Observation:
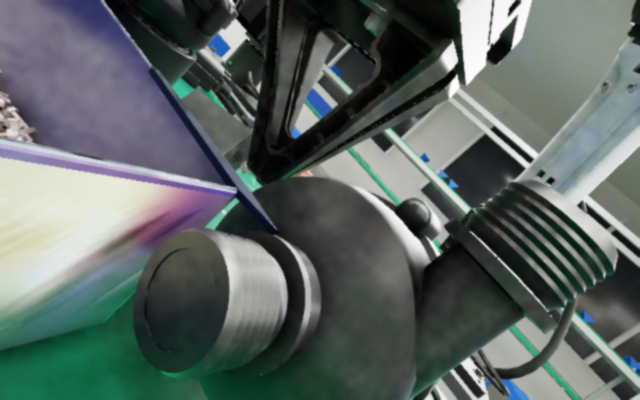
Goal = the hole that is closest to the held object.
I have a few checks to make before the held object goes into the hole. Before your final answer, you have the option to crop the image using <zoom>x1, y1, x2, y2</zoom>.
<zoom>180, 110, 280, 210</zoom>
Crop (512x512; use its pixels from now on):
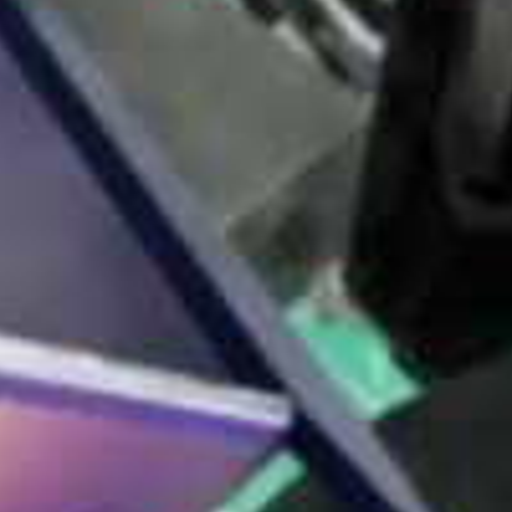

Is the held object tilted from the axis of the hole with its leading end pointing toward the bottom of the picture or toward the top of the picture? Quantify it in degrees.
3 deg down

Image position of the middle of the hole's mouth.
(298, 235)

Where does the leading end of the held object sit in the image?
(321, 279)

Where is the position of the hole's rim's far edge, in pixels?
(314, 248)

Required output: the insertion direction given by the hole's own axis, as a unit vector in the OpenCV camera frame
[-0.77, -0.60, 0.24]

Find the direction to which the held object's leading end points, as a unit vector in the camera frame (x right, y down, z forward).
[-0.80, -0.57, 0.19]

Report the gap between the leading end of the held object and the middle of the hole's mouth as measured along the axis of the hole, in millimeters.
3.8

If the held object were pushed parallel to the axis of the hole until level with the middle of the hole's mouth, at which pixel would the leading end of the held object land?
(287, 252)

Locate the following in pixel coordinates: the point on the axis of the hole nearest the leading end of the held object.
(332, 262)
